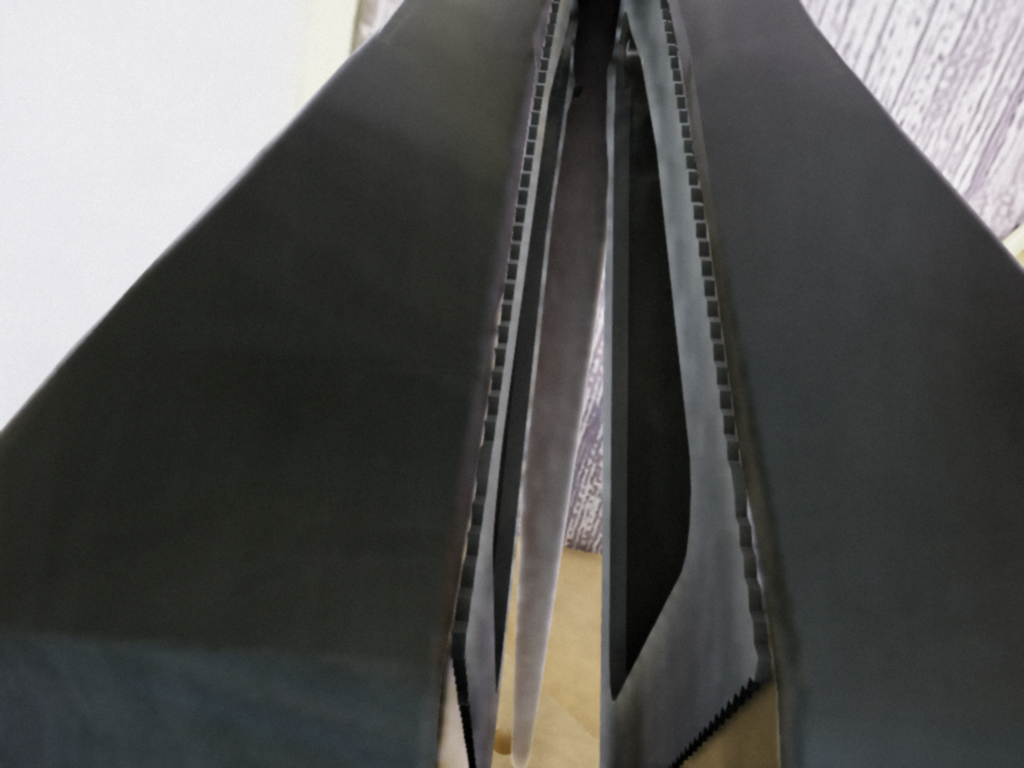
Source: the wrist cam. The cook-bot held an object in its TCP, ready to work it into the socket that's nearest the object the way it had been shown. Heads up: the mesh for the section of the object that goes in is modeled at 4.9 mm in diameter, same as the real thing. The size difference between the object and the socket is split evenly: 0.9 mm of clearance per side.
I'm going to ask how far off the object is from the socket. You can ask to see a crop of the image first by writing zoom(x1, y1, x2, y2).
zoom(450, 638, 580, 768)
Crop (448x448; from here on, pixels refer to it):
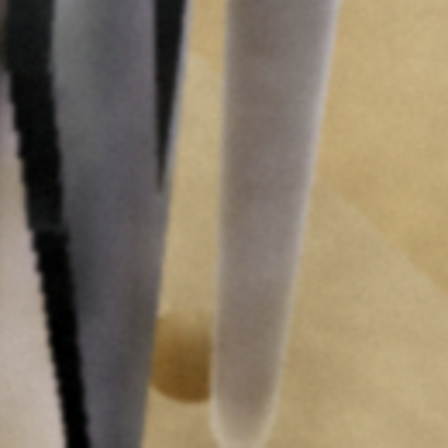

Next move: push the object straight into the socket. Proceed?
Not yet. Tilt the object's back end 12° farther from the camera, pivoting on its leading end. Shift the object 0.003 m left and 0.009 m farther from the camera. Then guide it straight in.
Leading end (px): (241, 426)
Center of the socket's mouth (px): (191, 355)
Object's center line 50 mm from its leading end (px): (273, 92)
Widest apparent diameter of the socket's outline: 107 px
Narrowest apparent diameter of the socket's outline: 94 px
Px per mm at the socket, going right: 16.1
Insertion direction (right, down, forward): [-0.04, 0.74, 0.68]
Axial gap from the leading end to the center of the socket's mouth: 0.008 m
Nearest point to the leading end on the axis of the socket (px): (196, 288)
